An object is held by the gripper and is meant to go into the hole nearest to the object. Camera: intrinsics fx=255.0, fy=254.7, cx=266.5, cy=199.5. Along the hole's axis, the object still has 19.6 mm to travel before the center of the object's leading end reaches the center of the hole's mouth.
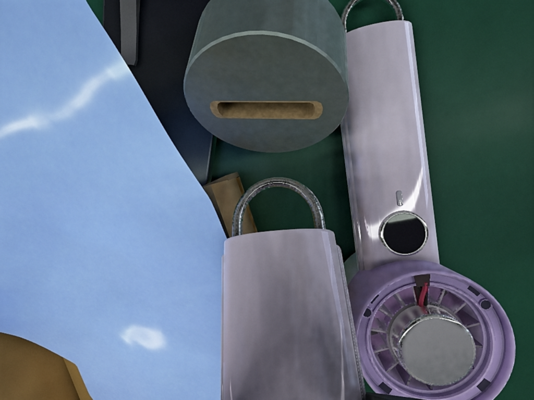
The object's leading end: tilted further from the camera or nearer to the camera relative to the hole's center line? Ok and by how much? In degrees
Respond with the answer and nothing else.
further, 2°
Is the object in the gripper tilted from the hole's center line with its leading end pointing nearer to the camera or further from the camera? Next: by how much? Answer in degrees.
further, 2°
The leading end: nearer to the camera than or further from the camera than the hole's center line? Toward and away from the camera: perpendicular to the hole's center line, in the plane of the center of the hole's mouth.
further
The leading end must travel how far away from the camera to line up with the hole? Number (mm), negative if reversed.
-12.8
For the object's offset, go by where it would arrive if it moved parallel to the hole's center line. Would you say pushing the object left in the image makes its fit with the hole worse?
No
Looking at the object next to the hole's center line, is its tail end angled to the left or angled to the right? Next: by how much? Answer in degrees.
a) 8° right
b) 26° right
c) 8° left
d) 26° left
a
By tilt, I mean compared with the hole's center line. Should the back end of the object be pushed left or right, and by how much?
Left, 8°
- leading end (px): (273, 177)
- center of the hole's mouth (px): (265, 110)
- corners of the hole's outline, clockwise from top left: (215, 102), (315, 102), (313, 118), (220, 117)
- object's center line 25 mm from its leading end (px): (279, 244)
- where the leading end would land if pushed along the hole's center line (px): (277, 133)
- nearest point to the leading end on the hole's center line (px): (260, 158)
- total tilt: 9°
